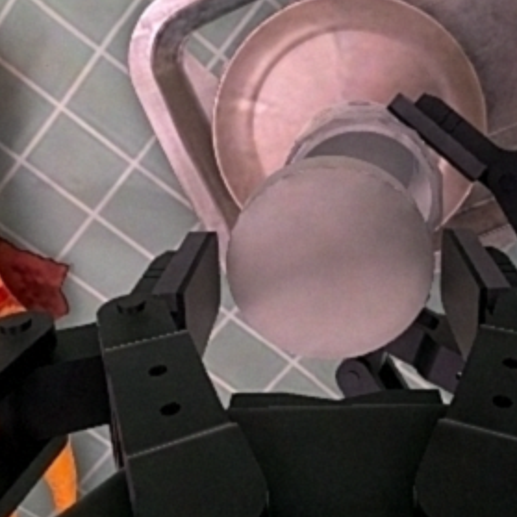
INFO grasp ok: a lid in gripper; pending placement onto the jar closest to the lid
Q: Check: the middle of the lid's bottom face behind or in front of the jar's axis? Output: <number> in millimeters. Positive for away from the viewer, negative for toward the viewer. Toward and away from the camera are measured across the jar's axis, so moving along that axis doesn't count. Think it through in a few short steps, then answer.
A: Leading end at (337, 253), jar at (360, 200)
Gap along the axis ≈ 15.6 mm
Pushed straight on, it lands at (336, 232)
Its miss has a component of 29.9 px away from the viewer
Scale that way ≈ 3.19 px/mm
Offset = 29.9 / 3.19 = 9.4 mm
=> 9.4

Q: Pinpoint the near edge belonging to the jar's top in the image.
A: (356, 124)

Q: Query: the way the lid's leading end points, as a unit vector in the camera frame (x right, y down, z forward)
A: [-0.03, -0.24, 0.97]

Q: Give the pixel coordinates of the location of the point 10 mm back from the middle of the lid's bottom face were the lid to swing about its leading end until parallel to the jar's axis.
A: (337, 269)
